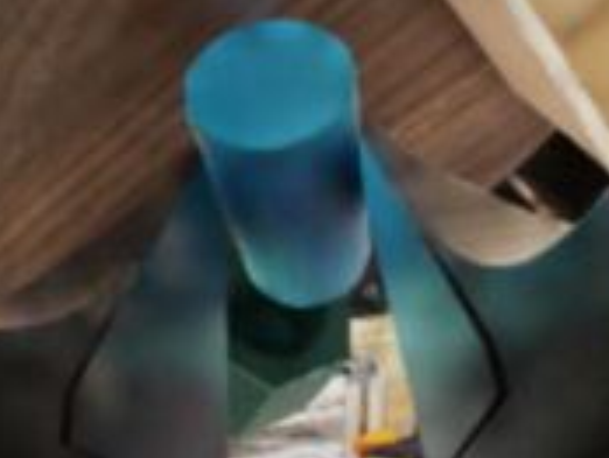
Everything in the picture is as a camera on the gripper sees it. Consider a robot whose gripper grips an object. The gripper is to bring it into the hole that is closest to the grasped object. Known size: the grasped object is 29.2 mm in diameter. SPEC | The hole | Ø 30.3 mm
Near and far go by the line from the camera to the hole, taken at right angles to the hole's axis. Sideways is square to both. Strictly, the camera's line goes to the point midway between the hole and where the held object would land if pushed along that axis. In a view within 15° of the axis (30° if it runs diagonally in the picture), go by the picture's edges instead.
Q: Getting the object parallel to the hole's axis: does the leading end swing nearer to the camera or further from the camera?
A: nearer

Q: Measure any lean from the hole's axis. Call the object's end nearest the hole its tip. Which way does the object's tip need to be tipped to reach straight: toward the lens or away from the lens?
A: Toward the lens, by 14°.

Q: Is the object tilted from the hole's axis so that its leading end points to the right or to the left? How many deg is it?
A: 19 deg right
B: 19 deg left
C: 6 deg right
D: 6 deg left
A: A

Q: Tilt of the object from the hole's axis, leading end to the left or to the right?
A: right

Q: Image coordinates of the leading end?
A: (307, 250)

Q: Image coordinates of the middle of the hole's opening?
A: (274, 305)

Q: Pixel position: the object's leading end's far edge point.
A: (330, 200)

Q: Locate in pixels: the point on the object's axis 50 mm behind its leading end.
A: (276, 115)

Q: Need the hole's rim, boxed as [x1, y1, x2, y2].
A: [218, 257, 327, 356]

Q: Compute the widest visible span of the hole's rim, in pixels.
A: 113 px

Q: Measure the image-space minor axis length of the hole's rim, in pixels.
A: 95 px

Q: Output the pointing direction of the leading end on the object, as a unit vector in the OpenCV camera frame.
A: [0.10, 0.56, 0.82]

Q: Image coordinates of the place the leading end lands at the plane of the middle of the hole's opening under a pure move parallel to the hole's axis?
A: (274, 307)

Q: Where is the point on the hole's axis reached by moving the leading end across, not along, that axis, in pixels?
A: (307, 247)
